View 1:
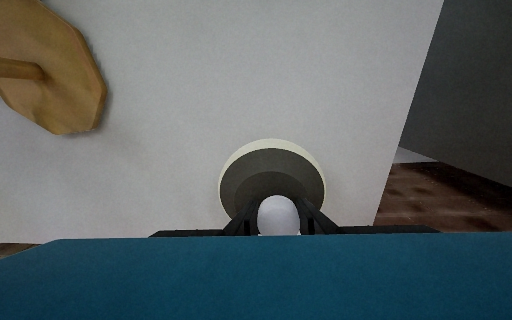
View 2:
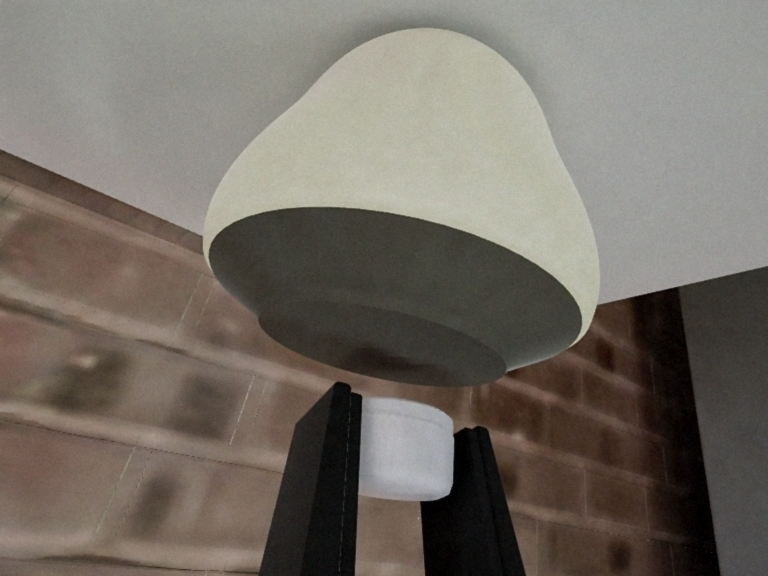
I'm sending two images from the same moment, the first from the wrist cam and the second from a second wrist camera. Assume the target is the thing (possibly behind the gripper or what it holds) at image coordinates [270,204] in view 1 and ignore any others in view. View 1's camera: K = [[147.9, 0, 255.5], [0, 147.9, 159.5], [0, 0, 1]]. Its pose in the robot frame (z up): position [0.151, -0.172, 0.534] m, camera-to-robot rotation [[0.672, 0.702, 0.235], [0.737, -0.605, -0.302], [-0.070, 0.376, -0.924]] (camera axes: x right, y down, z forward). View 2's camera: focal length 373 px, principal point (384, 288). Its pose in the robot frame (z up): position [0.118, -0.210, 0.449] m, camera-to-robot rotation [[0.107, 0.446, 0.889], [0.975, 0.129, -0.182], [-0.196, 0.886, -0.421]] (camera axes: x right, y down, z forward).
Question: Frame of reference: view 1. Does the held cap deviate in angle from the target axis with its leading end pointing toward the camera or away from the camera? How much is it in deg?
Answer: away, 12°

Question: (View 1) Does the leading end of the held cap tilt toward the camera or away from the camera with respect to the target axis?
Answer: away

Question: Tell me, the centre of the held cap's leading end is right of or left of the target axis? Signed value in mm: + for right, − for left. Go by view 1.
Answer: +5

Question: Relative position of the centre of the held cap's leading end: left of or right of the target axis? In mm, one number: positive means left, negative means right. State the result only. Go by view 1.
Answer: -5

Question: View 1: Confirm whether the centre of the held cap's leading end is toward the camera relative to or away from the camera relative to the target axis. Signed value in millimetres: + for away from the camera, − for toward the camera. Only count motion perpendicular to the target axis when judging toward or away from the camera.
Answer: -5
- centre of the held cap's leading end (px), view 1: (277, 212)
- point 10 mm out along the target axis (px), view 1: (271, 212)
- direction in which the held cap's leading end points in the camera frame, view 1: [0.10, -0.18, 0.98]
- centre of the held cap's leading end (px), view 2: (393, 417)
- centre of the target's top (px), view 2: (379, 353)
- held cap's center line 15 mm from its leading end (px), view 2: (387, 479)
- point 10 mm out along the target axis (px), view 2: (372, 388)
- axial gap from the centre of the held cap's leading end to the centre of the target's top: 16 mm
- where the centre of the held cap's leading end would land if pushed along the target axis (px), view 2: (403, 357)
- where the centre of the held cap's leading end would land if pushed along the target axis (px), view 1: (276, 200)
